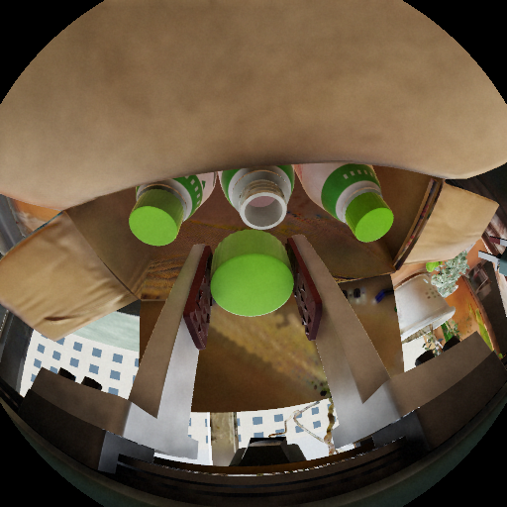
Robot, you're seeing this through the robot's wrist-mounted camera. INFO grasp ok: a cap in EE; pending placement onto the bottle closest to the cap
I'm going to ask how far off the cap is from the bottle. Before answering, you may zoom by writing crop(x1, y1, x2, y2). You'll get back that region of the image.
crop(160, 150, 360, 350)
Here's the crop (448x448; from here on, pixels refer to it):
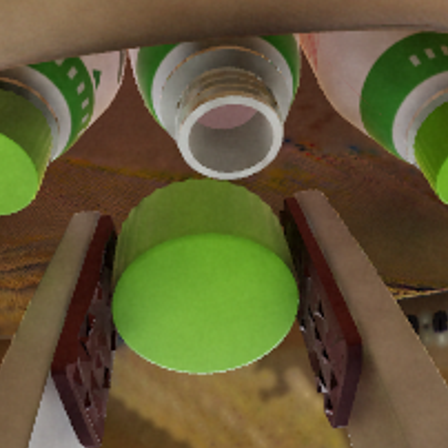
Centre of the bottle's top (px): (231, 140)
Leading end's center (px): (201, 255)
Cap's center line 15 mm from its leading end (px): (205, 308)
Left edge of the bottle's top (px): (179, 146)
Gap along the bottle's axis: 33.6 mm
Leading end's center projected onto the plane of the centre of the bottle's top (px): (193, 144)
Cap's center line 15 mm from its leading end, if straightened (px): (206, 325)
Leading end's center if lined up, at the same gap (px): (249, 249)
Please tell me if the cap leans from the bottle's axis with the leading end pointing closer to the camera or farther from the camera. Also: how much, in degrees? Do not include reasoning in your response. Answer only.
Farther, 16.1 deg
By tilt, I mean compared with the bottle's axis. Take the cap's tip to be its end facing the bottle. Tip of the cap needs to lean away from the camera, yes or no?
No
